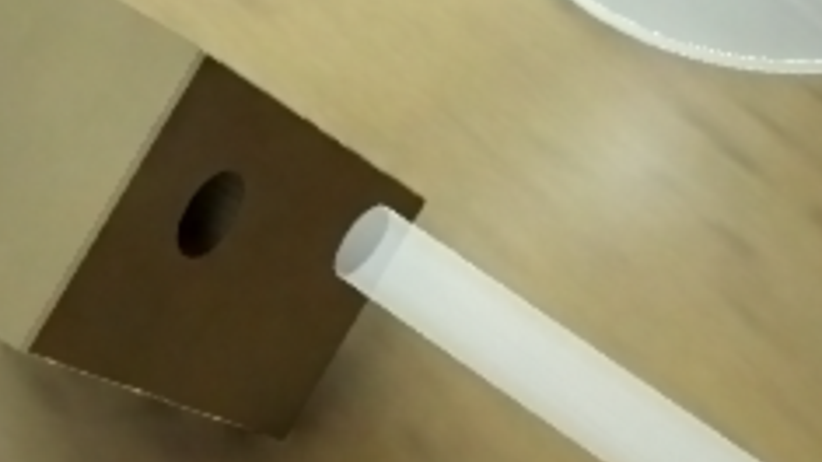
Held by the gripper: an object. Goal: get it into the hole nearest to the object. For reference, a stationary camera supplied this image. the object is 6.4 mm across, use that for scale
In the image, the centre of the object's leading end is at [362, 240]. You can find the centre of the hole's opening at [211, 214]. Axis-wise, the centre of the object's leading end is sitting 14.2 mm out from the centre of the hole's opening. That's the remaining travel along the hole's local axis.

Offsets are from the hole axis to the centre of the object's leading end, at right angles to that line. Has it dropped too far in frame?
No
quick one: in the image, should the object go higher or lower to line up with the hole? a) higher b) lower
b
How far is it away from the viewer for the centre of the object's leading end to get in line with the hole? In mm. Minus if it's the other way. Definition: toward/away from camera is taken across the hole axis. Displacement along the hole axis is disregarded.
2.7
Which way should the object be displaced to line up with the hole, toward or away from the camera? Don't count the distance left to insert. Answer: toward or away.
away
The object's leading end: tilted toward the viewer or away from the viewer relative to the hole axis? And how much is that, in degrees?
3° toward
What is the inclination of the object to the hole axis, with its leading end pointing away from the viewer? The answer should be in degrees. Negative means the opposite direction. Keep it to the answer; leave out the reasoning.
-3
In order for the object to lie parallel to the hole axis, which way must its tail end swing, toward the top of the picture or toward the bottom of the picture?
up
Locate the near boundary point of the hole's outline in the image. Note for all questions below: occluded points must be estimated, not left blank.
[189, 201]
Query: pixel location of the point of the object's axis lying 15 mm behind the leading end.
[514, 346]
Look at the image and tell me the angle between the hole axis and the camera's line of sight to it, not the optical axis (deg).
60
